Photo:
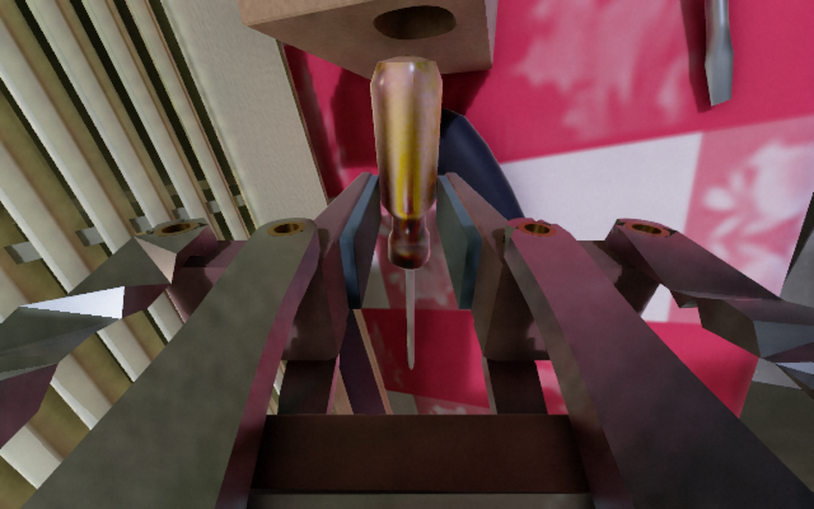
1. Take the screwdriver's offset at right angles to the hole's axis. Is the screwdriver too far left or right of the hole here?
left
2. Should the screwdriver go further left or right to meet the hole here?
right
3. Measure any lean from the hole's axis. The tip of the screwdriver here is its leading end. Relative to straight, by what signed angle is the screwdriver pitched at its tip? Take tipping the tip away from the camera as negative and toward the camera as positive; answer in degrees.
+13.4°
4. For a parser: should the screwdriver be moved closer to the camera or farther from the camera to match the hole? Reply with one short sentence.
It should be moved closer to the camera.
